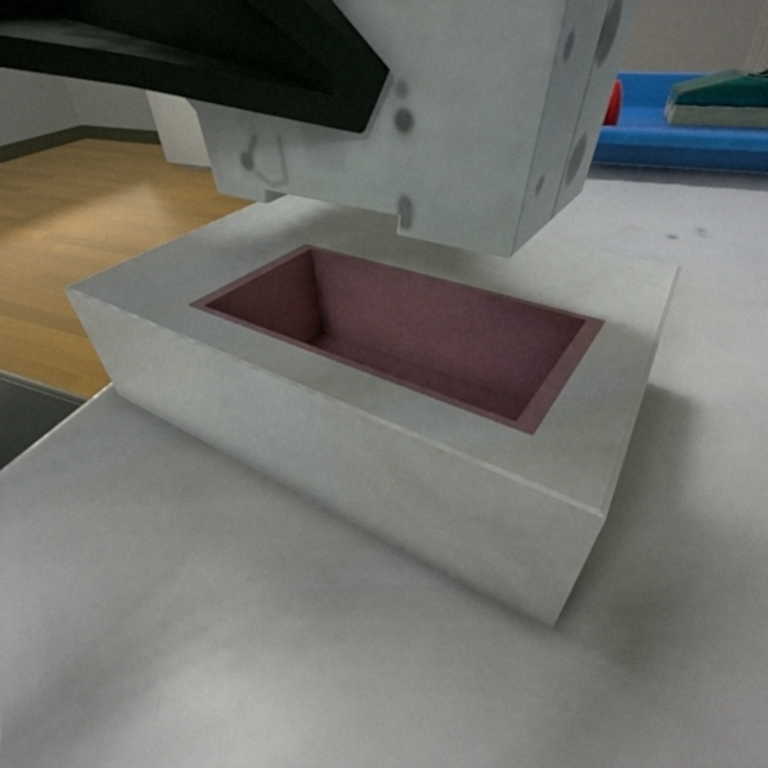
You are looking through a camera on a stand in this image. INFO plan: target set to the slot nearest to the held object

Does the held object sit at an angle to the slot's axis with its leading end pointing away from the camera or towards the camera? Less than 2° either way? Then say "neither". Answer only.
neither

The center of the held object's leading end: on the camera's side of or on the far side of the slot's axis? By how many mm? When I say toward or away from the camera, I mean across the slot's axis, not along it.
Far side, 8.9 mm

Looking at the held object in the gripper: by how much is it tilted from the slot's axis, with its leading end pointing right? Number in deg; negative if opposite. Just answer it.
+1

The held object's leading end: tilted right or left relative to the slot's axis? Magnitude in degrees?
Right, 1°

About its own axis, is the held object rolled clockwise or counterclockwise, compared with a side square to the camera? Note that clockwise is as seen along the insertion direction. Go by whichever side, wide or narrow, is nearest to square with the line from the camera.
Clockwise

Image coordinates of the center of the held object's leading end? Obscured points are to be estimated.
[390, 195]

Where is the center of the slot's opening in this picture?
[387, 312]

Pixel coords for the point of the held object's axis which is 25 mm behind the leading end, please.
[384, 49]

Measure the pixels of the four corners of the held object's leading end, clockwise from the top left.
[218, 196], [311, 155], [581, 194], [525, 262]

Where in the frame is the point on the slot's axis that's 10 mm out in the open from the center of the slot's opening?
[386, 271]

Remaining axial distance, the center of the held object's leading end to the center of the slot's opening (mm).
22.9 mm

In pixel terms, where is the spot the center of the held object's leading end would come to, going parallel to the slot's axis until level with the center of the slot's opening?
[392, 292]
